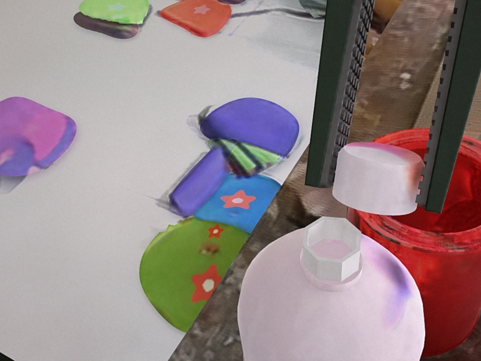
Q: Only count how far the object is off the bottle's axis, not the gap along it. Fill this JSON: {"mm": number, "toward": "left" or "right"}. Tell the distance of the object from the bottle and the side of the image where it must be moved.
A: {"mm": 13.4, "toward": "left"}

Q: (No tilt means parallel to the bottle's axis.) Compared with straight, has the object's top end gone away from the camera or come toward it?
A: Away

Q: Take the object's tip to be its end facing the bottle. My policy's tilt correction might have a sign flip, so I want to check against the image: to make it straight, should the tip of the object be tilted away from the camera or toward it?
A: The tip should be tilted away from the camera.

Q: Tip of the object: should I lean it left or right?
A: Right.

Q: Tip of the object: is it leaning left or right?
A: Left.

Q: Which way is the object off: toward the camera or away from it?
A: Toward the camera, 2.8 mm.

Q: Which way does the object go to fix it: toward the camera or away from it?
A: Away from the camera, 2.8 mm.
